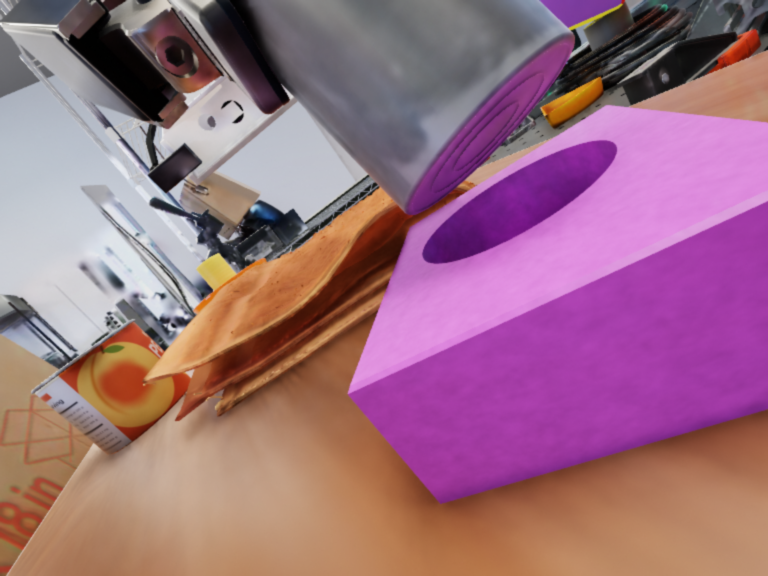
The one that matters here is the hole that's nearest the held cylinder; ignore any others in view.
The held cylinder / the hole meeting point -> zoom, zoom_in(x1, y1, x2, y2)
zoom_in(220, 0, 690, 470)
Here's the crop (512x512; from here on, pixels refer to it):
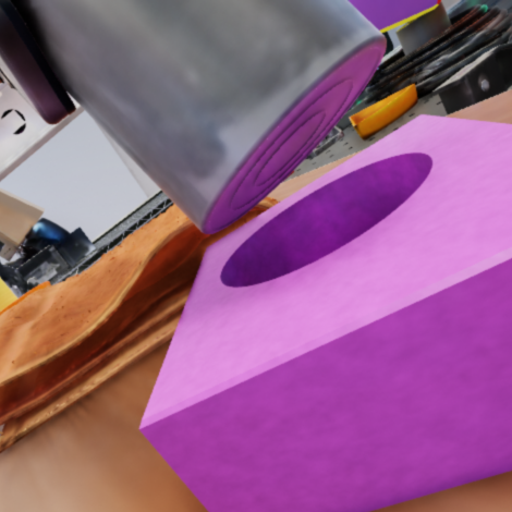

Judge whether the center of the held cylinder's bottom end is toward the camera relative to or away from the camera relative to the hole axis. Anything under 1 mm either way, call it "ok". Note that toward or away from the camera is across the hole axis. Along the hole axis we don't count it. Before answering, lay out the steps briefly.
Leading end at (289, 151), hole at (313, 219)
Gap along the axis ≈ 14.3 mm
Pushed straight in, it lands at (326, 217)
Its miss has a component of 4.5 px toward the camera
Scale that way ≈ 1.37 px/mm
Offset = 4.5 / 1.37 = 3.3 mm
Answer: Toward

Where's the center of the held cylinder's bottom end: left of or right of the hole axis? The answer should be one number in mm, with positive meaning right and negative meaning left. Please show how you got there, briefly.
Leading end at (289, 151), hole at (313, 219)
Gap along the axis ≈ 14.3 mm
Pushed straight in, it lands at (326, 217)
Its miss has a component of 12.9 px right
Scale that way ≈ 5.46 px/mm
Offset = 12.9 / 5.46 = 2.4 mm
Answer: 2.4

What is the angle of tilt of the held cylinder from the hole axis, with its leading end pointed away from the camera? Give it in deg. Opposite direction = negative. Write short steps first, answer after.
If it were straight, the held cylinder would be seen about 83° from end-on
It's seen about 100° from end-on
Its upper end leans 100 - 83 = 17° away from the camera, so its leading end points toward the camera
Answer: -17

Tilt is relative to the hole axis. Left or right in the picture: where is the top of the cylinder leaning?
Left
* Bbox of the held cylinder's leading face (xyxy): [203, 37, 388, 236]
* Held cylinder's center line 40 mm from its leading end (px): (144, 5)
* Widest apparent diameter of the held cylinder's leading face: 267 px
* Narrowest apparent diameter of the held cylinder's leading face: 44 px
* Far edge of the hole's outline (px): (302, 198)
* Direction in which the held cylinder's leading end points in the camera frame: [0.67, 0.73, -0.09]
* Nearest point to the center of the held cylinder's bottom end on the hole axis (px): (277, 157)
